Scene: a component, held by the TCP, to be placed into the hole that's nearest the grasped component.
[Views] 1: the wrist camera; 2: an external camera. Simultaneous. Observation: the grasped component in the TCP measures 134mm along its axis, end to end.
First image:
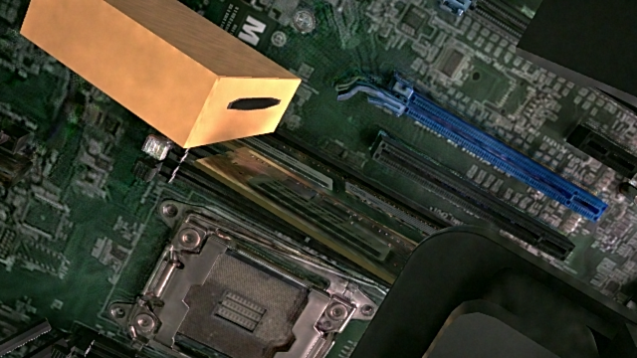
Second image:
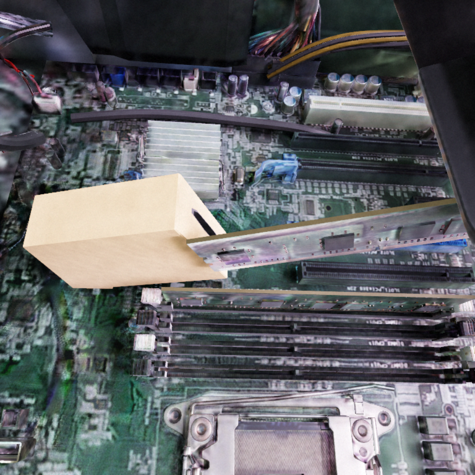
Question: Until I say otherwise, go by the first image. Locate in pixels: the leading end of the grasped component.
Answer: (221, 154)
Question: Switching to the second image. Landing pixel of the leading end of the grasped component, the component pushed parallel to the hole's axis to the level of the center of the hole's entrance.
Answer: (197, 257)
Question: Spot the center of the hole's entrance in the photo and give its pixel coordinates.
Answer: (208, 229)
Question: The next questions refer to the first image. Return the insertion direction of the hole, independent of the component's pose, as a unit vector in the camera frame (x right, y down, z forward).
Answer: [-0.81, -0.55, 0.19]
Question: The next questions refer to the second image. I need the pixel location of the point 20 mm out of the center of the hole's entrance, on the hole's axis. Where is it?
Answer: (257, 224)
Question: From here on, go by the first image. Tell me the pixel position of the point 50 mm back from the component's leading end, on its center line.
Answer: (373, 244)
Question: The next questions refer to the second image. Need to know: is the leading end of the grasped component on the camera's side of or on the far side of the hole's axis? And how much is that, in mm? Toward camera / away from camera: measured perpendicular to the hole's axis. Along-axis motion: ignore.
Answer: Camera's side, 15.9 mm
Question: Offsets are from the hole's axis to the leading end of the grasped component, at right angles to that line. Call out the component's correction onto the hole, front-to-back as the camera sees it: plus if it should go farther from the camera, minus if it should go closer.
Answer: +15.9 mm
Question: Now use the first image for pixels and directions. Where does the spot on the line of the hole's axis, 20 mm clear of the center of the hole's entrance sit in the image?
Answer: (311, 139)
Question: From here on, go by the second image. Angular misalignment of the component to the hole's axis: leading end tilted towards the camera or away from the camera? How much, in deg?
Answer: Towards, 3 degrees
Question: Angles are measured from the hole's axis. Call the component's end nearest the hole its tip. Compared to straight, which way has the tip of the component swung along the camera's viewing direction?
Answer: Toward the camera
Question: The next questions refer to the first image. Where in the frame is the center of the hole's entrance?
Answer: (256, 103)
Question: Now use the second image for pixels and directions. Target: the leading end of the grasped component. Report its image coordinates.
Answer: (201, 257)
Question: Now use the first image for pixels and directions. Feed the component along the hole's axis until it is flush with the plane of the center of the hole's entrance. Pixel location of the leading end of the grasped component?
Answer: (216, 151)
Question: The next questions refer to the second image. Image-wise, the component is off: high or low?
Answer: Low
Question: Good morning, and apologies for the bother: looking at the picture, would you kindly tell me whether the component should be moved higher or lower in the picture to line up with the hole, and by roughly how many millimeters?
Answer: Higher, by 10.1 mm
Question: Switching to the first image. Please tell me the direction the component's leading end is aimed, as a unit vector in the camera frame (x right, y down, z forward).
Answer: [-0.85, -0.49, 0.18]
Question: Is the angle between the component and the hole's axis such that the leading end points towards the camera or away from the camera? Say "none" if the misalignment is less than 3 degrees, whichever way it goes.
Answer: none
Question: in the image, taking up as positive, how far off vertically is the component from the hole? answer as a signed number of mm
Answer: -18.1 mm
